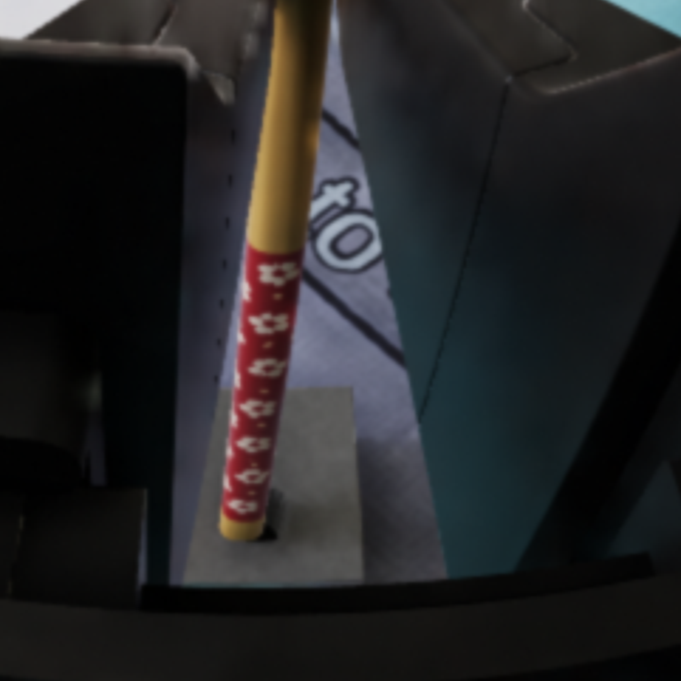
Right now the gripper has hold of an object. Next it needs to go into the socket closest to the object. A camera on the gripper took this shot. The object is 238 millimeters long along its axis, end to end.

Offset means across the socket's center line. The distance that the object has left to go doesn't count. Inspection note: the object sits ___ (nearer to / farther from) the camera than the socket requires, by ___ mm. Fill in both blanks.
Nearer to, 3.5 mm

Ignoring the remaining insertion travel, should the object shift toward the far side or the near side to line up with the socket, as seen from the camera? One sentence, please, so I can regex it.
It should shift toward the far side.

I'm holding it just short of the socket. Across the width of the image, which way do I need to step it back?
To the right.

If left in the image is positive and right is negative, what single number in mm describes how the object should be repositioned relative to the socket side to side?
-2.3 mm

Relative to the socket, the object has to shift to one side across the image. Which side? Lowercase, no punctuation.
right

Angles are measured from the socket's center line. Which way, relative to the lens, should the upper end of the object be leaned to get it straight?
Toward the lens

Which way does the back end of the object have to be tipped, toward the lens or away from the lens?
Toward the lens

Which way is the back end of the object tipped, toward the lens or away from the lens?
Away from the lens

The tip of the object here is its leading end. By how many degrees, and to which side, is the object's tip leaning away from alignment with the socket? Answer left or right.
2 degrees, right

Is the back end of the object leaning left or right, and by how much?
Left, 2°
